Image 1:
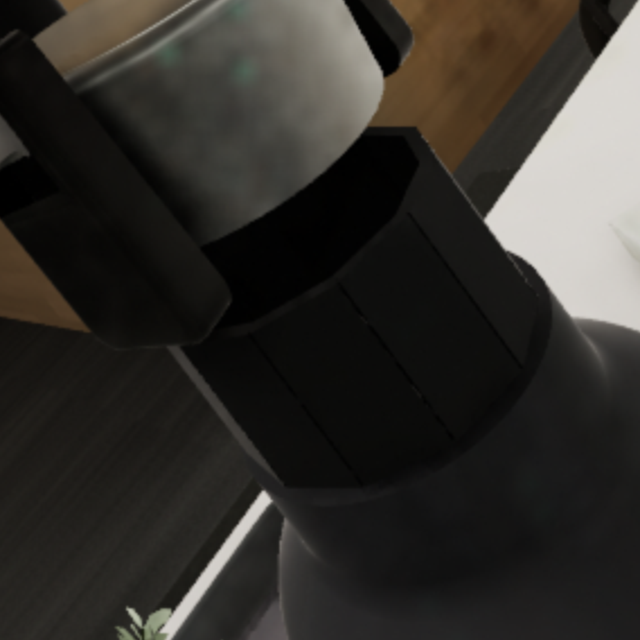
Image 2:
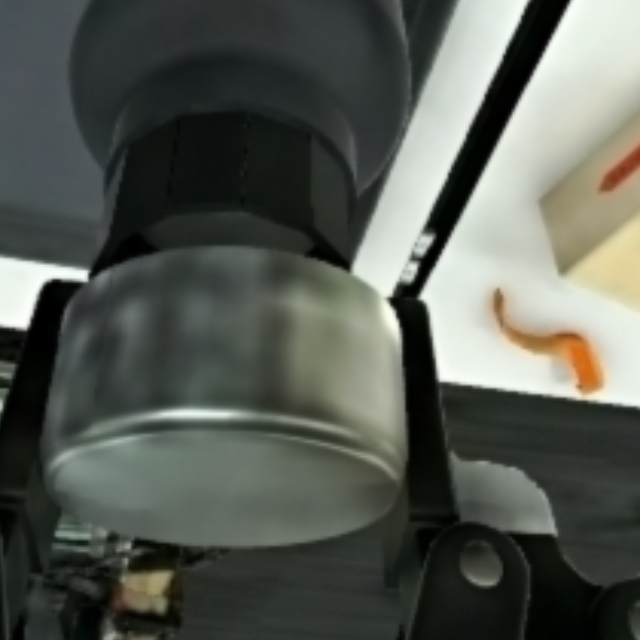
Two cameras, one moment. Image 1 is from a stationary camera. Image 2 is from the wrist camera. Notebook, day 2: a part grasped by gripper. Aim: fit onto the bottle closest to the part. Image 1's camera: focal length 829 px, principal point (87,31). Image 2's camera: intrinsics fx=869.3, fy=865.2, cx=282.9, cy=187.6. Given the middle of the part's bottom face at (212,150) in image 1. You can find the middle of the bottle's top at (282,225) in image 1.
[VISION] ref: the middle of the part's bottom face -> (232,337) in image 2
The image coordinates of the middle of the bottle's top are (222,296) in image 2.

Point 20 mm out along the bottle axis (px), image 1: (193,106)
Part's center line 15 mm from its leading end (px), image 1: (159,60)
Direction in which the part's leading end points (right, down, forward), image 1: [0.51, 0.85, 0.16]
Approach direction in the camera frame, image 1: [0.60, 0.80, 0.05]
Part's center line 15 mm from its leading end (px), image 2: (228,433)
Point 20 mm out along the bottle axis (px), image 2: (214,400)
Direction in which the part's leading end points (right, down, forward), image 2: [0.00, -0.79, 0.62]
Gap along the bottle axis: 12 mm
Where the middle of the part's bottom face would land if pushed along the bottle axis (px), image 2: (236,276)
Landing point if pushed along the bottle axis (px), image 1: (264,220)

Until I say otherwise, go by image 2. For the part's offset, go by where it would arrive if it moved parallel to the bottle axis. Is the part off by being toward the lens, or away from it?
Toward the lens, 5 mm.

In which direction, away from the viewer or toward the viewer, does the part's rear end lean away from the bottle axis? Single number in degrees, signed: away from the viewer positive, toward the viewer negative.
8.6

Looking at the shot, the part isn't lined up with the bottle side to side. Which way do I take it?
Left

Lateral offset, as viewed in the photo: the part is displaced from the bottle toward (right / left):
Right

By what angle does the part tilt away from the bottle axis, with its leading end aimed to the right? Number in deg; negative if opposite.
-1.0
